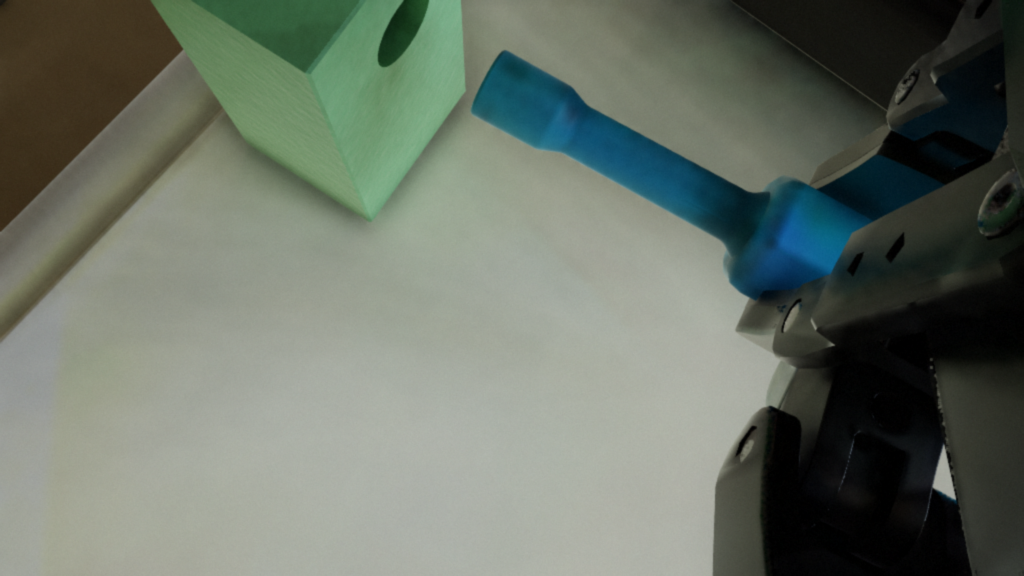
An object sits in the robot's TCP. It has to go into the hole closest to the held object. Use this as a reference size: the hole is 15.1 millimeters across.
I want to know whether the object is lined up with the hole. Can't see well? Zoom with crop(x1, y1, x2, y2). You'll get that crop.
crop(280, 0, 730, 450)
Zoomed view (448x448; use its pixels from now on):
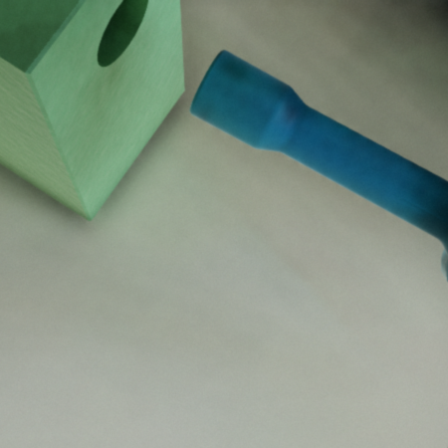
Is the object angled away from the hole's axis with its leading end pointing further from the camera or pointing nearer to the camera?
Nearer
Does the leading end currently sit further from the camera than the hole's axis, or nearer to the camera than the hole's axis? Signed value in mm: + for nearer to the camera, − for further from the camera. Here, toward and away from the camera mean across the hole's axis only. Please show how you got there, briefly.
Leading end at [205, 80], hole at [123, 27]
Gap along the axis ≈ 16.4 mm
Pushed straight in, it lands at [125, 30]
Its miss has a component of 3.1 px further from the camera
Scale that way ≈ 1.92 px/mm
Offset = 3.1 / 1.92 = 1.6 mm
So: -1.6
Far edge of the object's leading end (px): [208, 82]
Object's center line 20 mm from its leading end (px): [309, 138]
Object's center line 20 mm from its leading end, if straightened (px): [305, 143]
